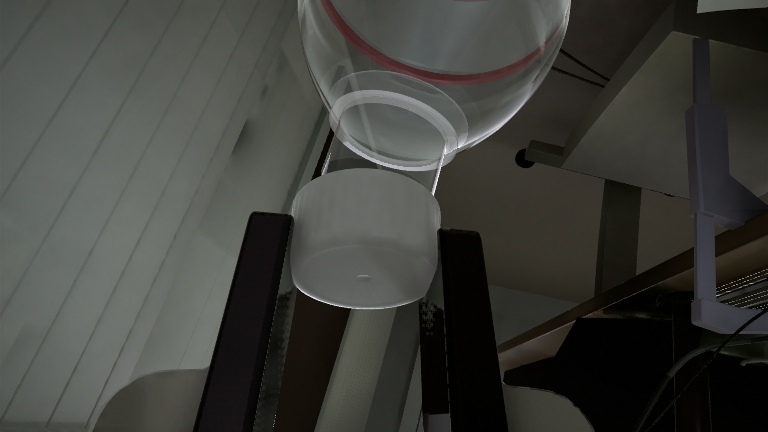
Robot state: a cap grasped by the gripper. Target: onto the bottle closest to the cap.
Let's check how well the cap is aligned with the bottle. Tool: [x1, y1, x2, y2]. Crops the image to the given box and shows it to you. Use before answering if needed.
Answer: [190, 0, 600, 410]
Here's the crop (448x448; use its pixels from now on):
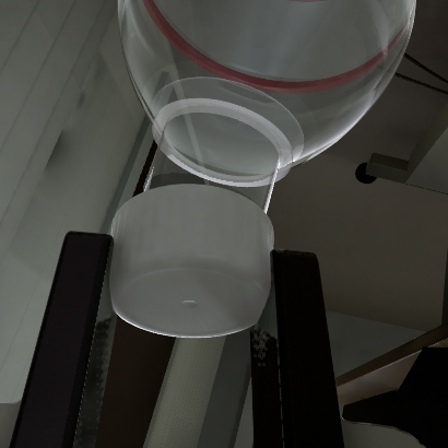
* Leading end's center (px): x=192, y=237
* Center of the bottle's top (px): x=220, y=151
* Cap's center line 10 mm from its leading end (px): x=190, y=288
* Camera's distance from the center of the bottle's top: 10.4 cm
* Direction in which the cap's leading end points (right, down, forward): [0.02, -0.81, 0.58]
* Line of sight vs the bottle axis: 59.2°
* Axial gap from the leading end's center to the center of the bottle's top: 22.0 mm
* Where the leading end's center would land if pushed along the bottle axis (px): x=225, y=132
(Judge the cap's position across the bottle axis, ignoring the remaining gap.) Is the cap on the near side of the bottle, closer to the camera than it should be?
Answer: Yes
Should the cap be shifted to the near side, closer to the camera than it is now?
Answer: No
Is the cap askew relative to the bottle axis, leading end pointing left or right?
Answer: Left
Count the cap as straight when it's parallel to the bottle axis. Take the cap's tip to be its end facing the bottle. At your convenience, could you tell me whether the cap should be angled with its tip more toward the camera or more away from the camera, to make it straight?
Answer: Toward
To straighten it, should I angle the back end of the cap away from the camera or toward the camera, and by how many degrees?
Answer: Away from the camera, 15.5 degrees
